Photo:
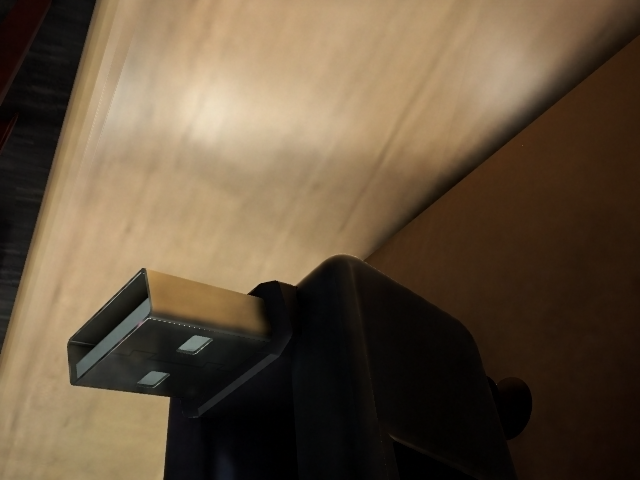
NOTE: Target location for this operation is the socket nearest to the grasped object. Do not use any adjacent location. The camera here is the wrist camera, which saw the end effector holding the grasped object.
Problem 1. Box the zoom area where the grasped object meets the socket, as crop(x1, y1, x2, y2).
crop(440, 330, 590, 480)
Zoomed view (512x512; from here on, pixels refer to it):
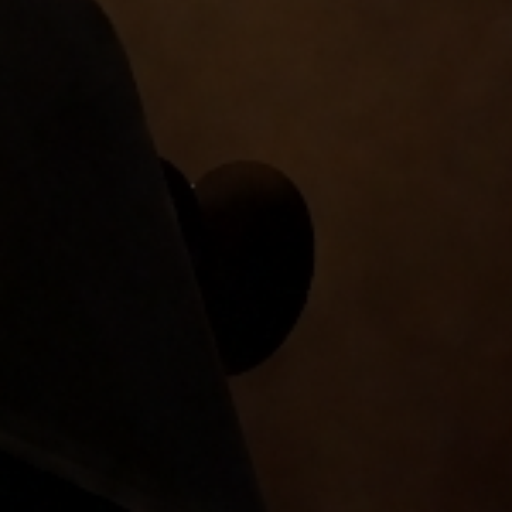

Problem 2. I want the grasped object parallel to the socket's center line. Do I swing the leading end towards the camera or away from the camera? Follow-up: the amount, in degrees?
towards, 18°

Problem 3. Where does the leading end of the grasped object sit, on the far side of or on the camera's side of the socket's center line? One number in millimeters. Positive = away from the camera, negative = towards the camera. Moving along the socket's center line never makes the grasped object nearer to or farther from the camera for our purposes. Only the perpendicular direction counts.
-2.6

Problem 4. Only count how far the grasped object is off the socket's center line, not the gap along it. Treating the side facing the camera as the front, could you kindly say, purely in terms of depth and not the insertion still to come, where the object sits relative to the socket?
In front of it

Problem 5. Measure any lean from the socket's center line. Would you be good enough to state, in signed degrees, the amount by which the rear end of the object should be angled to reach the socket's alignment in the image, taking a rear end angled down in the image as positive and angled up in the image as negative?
-5°

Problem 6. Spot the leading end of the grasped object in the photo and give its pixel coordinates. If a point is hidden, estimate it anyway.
[137, 232]

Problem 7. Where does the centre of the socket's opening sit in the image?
[230, 266]

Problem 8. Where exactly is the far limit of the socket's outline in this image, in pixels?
[158, 241]

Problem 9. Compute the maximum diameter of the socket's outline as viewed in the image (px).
220 px

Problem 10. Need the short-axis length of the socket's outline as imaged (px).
157 px

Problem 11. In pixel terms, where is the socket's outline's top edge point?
[262, 160]

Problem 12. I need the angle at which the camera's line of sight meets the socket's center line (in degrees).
47°

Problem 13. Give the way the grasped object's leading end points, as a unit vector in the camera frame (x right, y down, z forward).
[0.68, 0.25, 0.69]

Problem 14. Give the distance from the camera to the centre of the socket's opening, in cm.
10.8 cm

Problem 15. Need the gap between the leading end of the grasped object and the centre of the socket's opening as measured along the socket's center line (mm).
7.6 mm

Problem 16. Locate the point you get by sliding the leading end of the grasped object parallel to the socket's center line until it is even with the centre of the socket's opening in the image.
[274, 280]

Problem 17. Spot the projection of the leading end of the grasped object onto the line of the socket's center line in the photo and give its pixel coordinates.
[95, 219]
